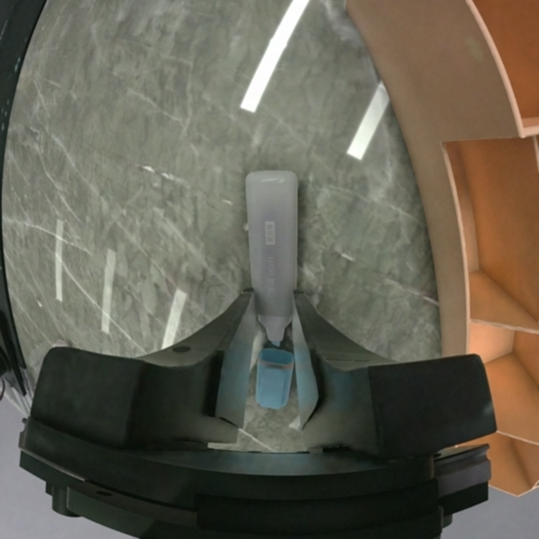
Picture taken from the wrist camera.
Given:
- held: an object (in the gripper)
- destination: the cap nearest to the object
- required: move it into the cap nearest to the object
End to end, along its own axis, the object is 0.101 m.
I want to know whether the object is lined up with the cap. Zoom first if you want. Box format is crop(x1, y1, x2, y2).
crop(220, 290, 320, 390)
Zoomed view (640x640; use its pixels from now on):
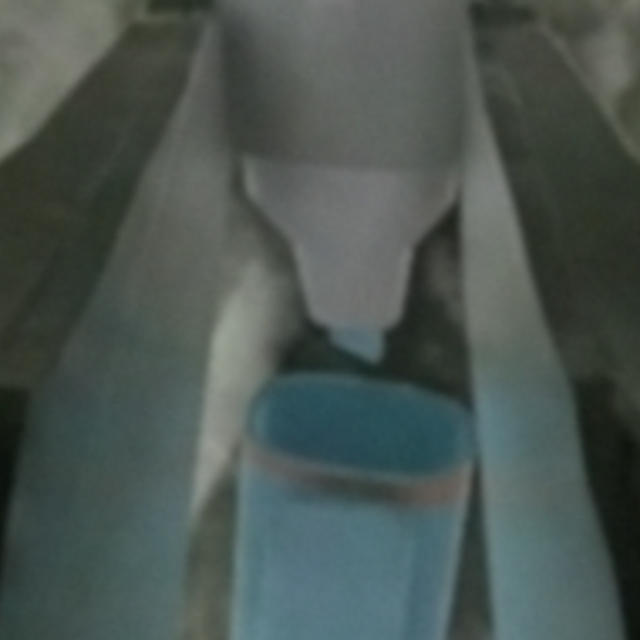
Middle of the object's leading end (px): (365, 354)
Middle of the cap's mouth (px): (361, 426)
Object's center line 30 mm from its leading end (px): (360, 99)
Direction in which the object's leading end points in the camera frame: [0.03, 0.89, 0.46]
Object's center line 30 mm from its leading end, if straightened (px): (392, 85)
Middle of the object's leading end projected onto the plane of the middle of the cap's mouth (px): (356, 441)

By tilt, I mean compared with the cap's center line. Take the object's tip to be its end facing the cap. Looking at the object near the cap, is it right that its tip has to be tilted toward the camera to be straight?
Yes

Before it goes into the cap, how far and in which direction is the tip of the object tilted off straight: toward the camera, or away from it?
4.9° away from the camera

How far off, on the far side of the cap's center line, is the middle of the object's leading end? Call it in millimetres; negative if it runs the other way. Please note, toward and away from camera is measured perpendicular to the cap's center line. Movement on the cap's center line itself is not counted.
-2.4

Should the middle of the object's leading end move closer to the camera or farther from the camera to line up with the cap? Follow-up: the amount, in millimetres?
Farther, 2.4 mm

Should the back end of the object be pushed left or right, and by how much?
Right, 5.0°

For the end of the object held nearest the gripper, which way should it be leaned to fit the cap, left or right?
right
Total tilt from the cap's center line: 7.0°
